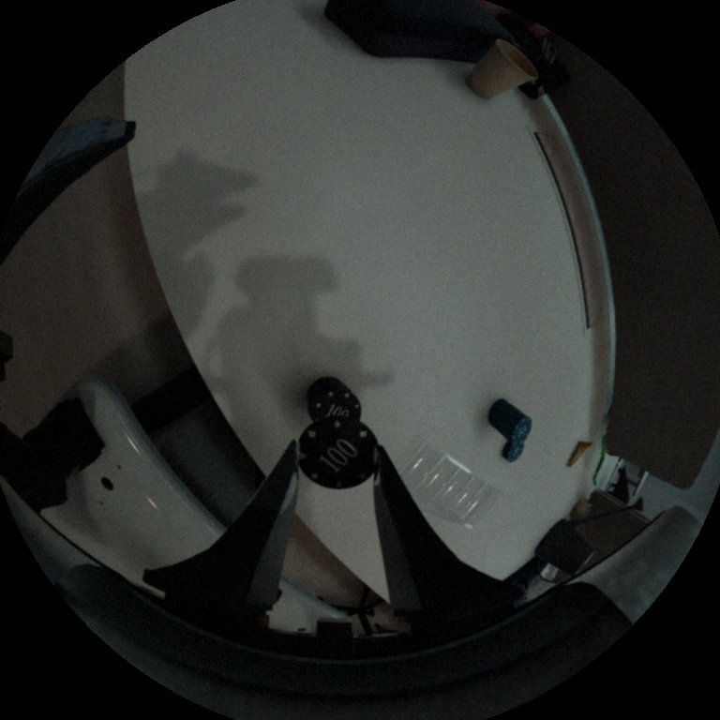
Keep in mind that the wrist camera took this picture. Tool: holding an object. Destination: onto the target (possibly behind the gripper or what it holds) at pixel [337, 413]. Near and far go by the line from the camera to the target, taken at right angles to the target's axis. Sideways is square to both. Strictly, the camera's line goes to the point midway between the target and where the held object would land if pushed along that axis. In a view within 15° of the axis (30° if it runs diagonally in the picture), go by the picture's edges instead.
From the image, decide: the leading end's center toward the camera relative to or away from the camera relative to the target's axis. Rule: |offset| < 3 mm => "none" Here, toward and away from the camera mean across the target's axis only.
Toward
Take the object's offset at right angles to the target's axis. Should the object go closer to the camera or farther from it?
Farther
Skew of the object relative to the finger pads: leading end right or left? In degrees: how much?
Can't tell exactly from this view: probably between 14 deg left and 22 deg right. A closer look or another angle would help.
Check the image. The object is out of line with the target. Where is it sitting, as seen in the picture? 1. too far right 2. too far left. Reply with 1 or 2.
2
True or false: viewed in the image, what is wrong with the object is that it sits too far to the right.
False
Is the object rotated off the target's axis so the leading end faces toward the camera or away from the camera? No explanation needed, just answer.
Away
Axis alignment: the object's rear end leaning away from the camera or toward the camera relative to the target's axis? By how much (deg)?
8 deg toward
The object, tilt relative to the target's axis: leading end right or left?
Right
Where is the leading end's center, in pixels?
(338, 453)
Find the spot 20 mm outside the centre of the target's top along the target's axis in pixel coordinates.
(343, 424)
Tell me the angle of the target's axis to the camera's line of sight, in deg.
26
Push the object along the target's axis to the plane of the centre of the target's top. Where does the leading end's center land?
(315, 398)
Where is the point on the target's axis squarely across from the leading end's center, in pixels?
(369, 470)
